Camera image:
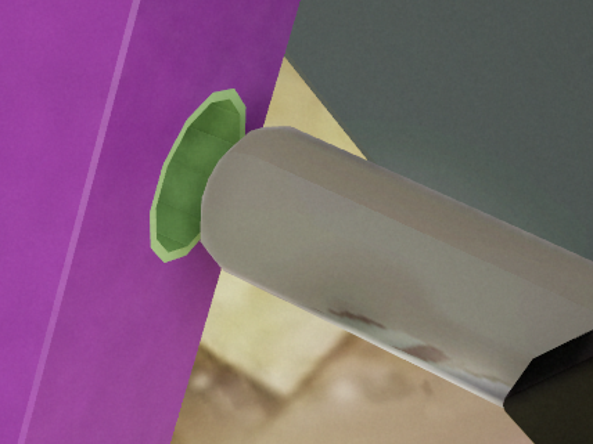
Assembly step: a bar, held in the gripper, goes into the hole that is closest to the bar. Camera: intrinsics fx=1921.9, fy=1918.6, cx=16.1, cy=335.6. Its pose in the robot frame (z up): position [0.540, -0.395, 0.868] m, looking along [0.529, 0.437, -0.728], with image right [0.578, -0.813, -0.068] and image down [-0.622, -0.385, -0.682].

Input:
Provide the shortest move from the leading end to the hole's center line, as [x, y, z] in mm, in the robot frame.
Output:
[-0.5, 0.0, -0.3]
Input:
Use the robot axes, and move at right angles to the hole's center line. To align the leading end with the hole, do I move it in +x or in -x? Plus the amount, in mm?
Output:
0 mm
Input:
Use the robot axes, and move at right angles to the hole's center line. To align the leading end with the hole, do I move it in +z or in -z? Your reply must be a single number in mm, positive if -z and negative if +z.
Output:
0
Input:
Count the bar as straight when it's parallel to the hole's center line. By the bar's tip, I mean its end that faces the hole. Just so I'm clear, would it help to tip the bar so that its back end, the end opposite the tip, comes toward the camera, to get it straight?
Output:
Yes
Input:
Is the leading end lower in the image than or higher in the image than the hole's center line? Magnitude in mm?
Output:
higher, 1 mm
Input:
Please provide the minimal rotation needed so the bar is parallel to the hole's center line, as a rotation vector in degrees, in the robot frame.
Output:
[-4, 0, 1]
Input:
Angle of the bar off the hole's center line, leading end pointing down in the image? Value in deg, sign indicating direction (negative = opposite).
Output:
-3
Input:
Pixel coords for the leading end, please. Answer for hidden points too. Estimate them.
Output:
[216, 179]
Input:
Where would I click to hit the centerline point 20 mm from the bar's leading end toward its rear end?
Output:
[355, 245]
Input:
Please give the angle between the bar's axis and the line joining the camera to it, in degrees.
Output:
70 degrees
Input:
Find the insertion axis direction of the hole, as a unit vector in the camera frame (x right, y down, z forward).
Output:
[-0.81, -0.38, 0.44]
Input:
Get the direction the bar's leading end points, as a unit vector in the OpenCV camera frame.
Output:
[-0.81, -0.44, 0.39]
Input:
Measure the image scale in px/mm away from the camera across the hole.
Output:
3.1
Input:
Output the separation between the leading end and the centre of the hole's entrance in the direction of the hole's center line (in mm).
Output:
2 mm
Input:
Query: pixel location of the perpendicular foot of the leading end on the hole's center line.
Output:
[214, 182]
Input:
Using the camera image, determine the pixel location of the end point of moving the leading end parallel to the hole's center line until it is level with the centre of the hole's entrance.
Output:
[200, 172]
